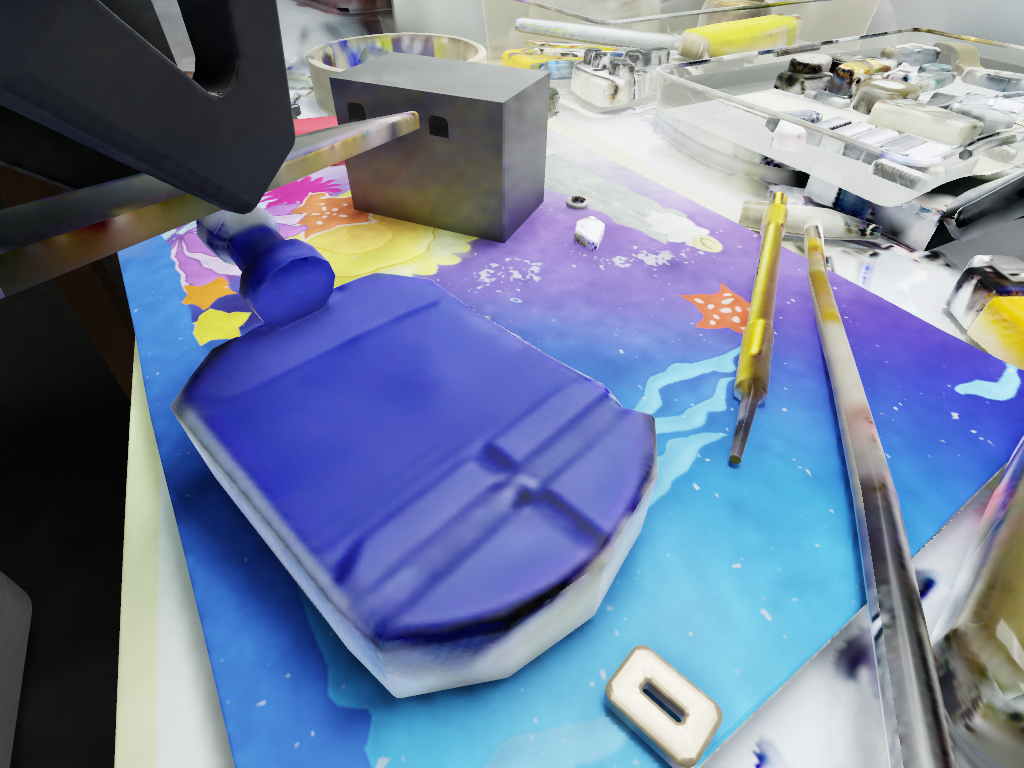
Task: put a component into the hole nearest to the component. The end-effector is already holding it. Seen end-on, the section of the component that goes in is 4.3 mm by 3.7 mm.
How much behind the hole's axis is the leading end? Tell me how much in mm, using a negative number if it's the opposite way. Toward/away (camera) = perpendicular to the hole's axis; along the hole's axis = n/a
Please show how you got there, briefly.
Leading end at [415, 118], hole at [438, 126]
Gap along the axis ≈ 11.0 mm
Pushed straight in, it lands at [439, 105]
Its miss has a component of 10.7 px toward the viewer
Scale that way ≈ 3.41 px/mm
Offset = 10.7 / 3.41 = 3.1 mm
=> -3.1
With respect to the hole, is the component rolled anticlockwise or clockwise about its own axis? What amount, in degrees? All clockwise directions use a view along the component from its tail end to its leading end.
2 degrees anticlockwise
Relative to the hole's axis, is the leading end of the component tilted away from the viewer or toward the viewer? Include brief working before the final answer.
If it were straight, the component would be seen about 37° from end-on
It's seen about 27° from end-on
Its tail end leans 37 - 27 = 10° toward the viewer, so its leading end points away from the viewer
=> away
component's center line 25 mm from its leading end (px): [358, 137]
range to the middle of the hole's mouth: 15.2 cm
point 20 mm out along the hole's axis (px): [393, 153]
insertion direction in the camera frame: [0.40, -0.61, 0.68]
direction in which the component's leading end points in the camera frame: [0.30, -0.52, 0.80]
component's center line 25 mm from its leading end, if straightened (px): [349, 156]
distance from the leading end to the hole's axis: 4.9 mm
